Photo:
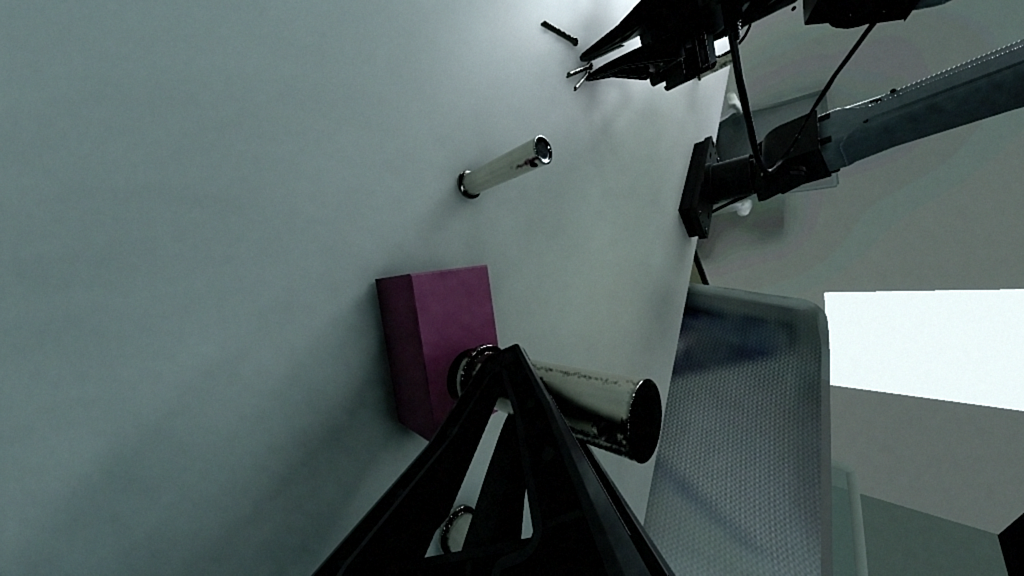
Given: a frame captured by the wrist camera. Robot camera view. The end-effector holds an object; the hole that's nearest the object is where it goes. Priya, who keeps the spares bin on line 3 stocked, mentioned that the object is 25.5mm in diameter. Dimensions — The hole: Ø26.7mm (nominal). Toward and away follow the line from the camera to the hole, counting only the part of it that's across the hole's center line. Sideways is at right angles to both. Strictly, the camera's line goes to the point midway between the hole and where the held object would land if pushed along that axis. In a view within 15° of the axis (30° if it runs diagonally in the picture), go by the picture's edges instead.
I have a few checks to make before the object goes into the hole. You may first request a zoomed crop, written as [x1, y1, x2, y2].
[440, 170, 830, 560]
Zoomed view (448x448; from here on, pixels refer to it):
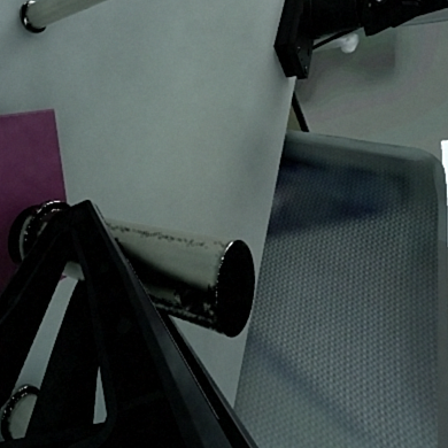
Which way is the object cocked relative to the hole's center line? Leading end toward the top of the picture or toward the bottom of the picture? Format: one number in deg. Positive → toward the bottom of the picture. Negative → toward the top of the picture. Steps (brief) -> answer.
Leading end at [49, 237]
50 mm back along its center line: [177, 271]
If it were straight, that would be at [178, 272]
The difference has a component of 0.7 px toward the top of the picture
At about 4.31 px/mm, that's 0.7 / 4.31 = 0.2 mm
Its back end leans asin(0.2 / 50) = 0° that way
Answer: 0
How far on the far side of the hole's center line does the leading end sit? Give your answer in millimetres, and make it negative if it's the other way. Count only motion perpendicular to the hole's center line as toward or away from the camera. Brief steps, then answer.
Leading end at [49, 237], hole at [35, 237]
Gap along the axis ≈ 23.3 mm
Pushed straight in, it lands at [12, 227]
Its miss has a component of 25.3 px to the near side
Scale that way ≈ 1.99 px/mm
Offset = 25.3 / 1.99 = 12.7 mm
Answer: -12.7
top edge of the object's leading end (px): [59, 201]
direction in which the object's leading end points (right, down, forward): [-0.69, 0.04, 0.72]
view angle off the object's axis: 40 degrees
